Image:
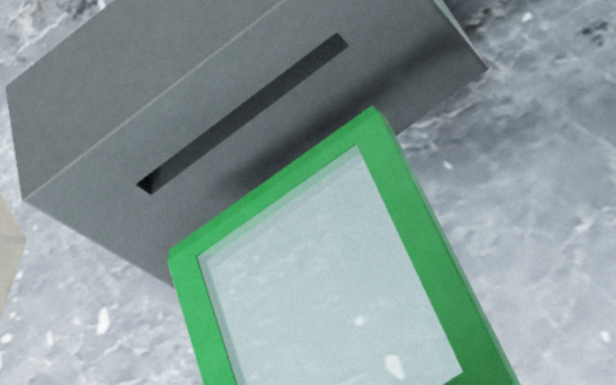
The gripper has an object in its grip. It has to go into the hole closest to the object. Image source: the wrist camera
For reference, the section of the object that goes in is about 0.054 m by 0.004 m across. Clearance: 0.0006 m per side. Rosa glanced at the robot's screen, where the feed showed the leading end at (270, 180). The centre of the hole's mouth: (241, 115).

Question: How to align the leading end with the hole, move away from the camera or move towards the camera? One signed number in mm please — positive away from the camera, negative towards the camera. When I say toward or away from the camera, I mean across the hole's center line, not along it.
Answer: -0.4
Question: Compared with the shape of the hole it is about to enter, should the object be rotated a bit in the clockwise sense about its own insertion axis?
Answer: Yes
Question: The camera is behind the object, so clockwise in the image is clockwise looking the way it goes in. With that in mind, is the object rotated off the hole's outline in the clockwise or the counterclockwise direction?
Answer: It's rotated off in the counterclockwise direction.
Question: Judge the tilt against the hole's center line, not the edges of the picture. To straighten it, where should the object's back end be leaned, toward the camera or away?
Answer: It should be leaned toward the camera.
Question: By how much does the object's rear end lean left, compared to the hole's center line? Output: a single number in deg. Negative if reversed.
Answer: 0.1
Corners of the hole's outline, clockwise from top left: (135, 184), (336, 32), (349, 45), (151, 195)
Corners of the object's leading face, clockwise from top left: (167, 248), (370, 103), (378, 109), (176, 253)
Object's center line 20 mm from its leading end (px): (302, 261)
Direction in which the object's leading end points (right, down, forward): [-0.35, -0.72, 0.60]
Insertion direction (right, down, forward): [-0.33, -0.64, 0.70]
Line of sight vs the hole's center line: 44.0°
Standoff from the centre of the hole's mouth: 20.2 mm
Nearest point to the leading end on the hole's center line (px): (266, 181)
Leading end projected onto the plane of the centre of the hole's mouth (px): (245, 115)
